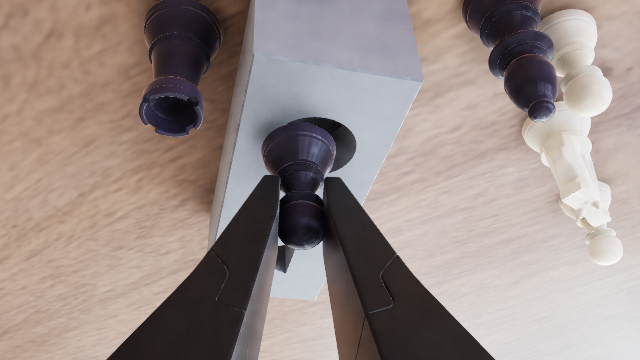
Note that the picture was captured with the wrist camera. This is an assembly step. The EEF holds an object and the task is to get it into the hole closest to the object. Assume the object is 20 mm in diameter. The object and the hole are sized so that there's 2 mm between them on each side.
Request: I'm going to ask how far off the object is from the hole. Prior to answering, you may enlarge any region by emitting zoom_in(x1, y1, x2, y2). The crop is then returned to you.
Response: zoom_in(180, 10, 460, 290)
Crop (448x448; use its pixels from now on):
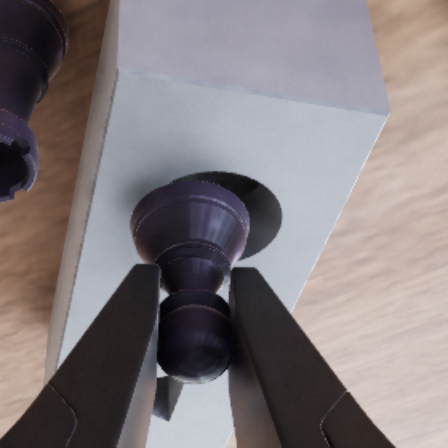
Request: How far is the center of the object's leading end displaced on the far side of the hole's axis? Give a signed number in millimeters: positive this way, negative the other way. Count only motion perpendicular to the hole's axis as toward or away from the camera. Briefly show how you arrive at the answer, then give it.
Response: Leading end at (189, 224), hole at (212, 220)
Gap along the axis ≈ 3.7 mm
Pushed straight in, it lands at (189, 208)
Its miss has a component of 13.4 px nearer to the camera
Scale that way ≈ 3.93 px/mm
Offset = 13.4 / 3.93 = 3.4 mm
Answer: -3.4
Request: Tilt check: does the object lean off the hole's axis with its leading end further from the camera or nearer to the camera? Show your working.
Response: If it were straight, the object would be seen about 48° from end-on
It's seen about 44° from end-on
Its back end leans 48 - 44 = 4° nearer to the camera, so its leading end points further from the camera
Answer: further
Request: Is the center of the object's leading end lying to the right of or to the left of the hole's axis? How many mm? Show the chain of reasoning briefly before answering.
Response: Leading end at (189, 224), hole at (212, 220)
Gap along the axis ≈ 3.7 mm
Pushed straight in, it lands at (189, 208)
Its miss has a component of 22.8 px to the left
Scale that way ≈ 5.84 px/mm
Offset = 22.8 / 5.84 = 3.9 mm
Answer: left, 3.9 mm
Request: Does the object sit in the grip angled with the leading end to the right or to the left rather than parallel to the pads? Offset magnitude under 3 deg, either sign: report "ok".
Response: ok
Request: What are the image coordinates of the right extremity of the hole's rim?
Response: (282, 218)
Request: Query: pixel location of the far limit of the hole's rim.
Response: (213, 265)
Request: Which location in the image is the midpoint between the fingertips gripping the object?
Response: (202, 279)
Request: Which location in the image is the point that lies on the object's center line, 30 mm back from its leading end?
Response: (195, 367)
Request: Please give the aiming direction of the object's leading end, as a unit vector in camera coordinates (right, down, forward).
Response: [-0.05, -0.73, 0.68]
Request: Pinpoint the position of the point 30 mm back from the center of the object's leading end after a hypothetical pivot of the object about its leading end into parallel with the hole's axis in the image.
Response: (194, 375)
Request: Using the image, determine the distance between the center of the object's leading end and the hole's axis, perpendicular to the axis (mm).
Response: 5.2 mm
